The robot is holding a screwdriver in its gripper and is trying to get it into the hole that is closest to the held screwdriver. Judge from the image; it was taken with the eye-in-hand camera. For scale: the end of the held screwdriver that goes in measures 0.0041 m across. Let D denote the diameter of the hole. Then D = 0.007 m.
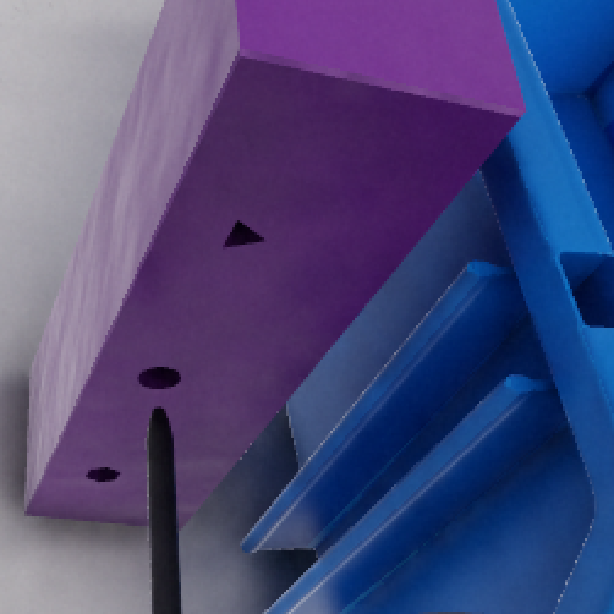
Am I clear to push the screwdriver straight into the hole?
Not yet. Swing the screwdriver's back end 8° to the far side, pivoting on its leading end. Move the screwdriver 6.7 mm to the far side. Then push it straight in.
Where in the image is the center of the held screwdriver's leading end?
(158, 408)
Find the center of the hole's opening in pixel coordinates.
(159, 378)
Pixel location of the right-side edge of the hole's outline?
(180, 377)
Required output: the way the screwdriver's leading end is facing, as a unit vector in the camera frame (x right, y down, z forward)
[-0.02, -0.79, 0.62]
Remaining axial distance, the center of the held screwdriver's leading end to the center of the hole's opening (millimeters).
9.4 mm
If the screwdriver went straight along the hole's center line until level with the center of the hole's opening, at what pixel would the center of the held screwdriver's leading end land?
(157, 356)
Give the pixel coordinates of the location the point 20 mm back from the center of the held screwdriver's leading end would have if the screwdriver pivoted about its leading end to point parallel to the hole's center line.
(162, 529)
